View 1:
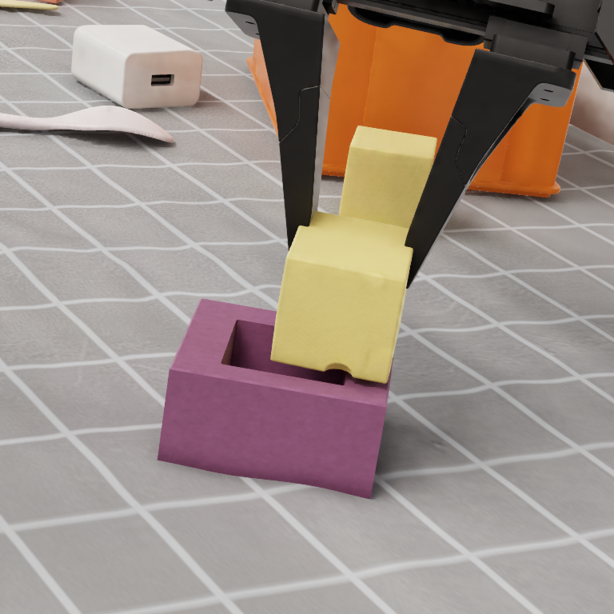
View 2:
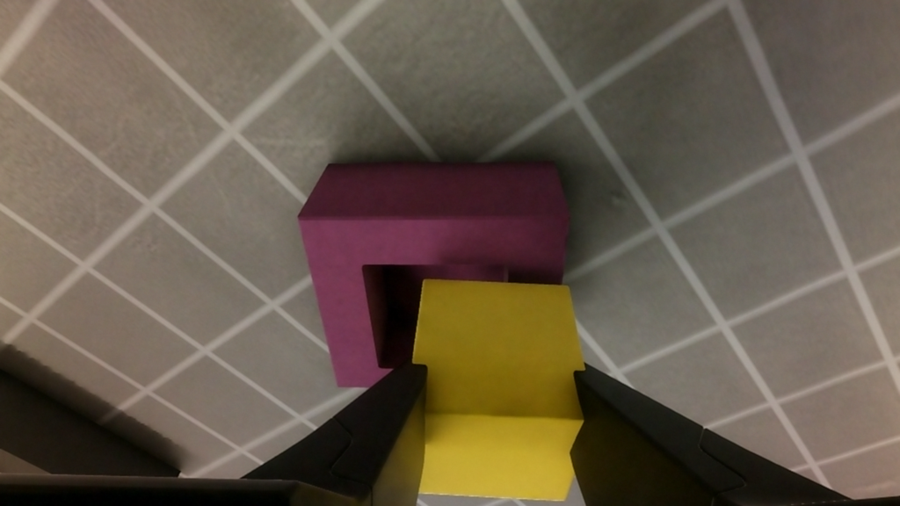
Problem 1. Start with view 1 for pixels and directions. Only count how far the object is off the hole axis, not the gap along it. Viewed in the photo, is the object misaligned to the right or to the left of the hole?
Right
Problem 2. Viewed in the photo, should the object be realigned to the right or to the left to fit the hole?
Left
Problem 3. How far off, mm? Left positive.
-14 mm
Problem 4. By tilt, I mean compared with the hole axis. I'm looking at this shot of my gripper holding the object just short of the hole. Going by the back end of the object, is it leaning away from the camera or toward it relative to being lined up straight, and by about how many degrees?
Toward the camera, 6°
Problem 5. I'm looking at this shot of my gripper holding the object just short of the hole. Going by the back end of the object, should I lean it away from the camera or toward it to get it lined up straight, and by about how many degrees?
Away from the camera, 6°
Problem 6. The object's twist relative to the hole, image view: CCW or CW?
CW
